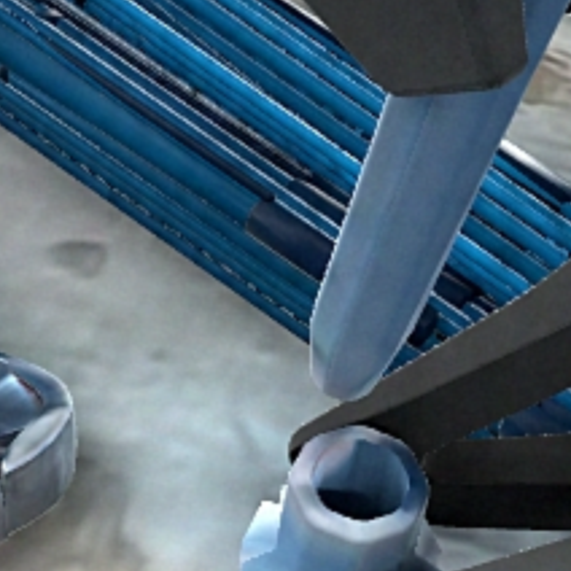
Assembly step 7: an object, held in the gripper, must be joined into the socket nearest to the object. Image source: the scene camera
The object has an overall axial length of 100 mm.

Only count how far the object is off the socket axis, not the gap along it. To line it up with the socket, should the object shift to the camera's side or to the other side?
the camera's side
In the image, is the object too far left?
Yes
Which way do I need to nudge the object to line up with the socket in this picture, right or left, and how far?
Right, 4.2 mm
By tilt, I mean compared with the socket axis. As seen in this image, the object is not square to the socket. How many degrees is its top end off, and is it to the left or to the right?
6 degrees, to the right
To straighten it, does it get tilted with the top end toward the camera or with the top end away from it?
Top away
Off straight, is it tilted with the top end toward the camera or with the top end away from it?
Top toward
